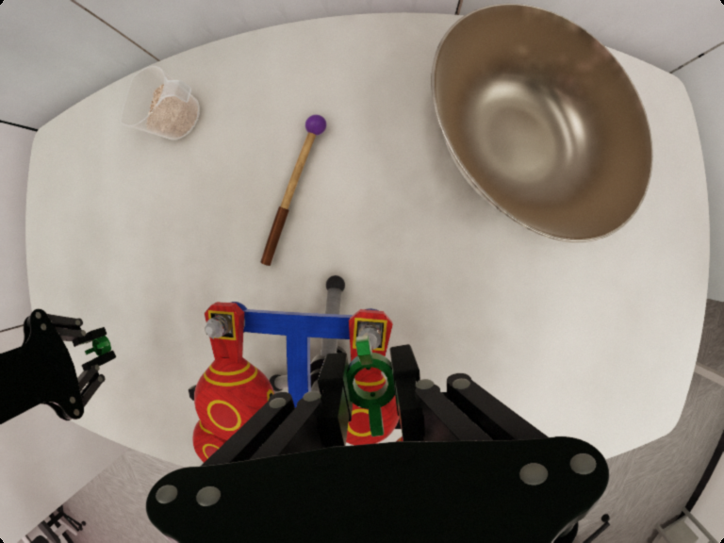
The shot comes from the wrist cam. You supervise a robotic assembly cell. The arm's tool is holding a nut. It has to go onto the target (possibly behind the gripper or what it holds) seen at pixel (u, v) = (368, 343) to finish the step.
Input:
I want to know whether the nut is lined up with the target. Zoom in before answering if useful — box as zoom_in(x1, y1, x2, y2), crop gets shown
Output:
zoom_in(320, 290, 440, 410)
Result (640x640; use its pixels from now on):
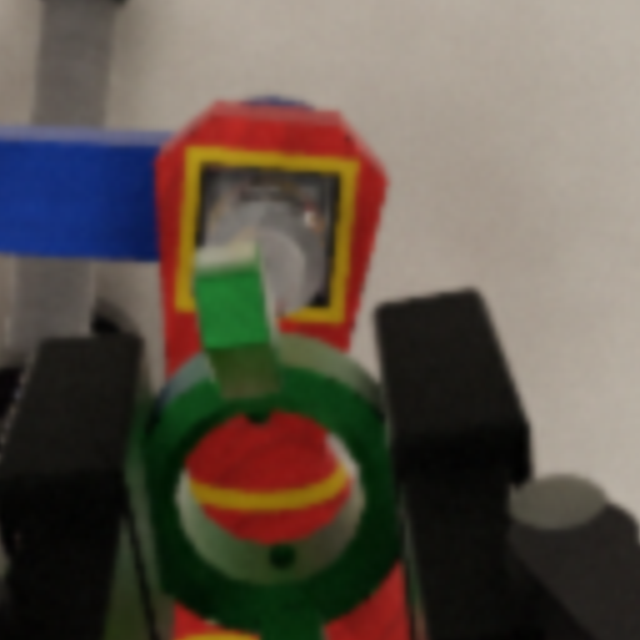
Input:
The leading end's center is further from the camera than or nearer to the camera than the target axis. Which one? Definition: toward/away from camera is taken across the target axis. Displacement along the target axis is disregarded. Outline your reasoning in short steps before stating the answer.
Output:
Leading end at (271, 457), target at (260, 284)
Gap along the axis ≈ 29.0 mm
Pushed straight on, it lands at (288, 315)
Its miss has a component of 27.2 px further from the camera
Scale that way ≈ 11.06 px/mm
Offset = 27.2 / 11.06 = 2.5 mm
Final answer: Further
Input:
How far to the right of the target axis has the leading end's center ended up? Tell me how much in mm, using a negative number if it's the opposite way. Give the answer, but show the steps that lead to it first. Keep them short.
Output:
Leading end at (271, 457), target at (260, 284)
Gap along the axis ≈ 29.0 mm
Pushed straight on, it lands at (288, 315)
Its miss has a component of 31.4 px to the right
Scale that way ≈ 11.74 px/mm
Offset = 31.4 / 11.74 = 2.7 mm
Final answer: 2.7
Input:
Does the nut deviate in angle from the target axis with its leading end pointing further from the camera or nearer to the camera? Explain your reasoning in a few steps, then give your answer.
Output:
Leading end at (271, 457)
10 mm back along its center line: (270, 500)
If it were straight, that would be at (263, 522)
The difference has a component of 22.2 px nearer to the camera
At about 14.02 px/mm, that's 22.2 / 14.02 = 1.6 mm
Its back end leans asin(1.6 / 10) = 9° that way, so its leading end points further from the camera
Final answer: Further
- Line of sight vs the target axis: 19°
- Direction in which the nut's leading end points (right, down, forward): [0.03, 0.06, 1.00]
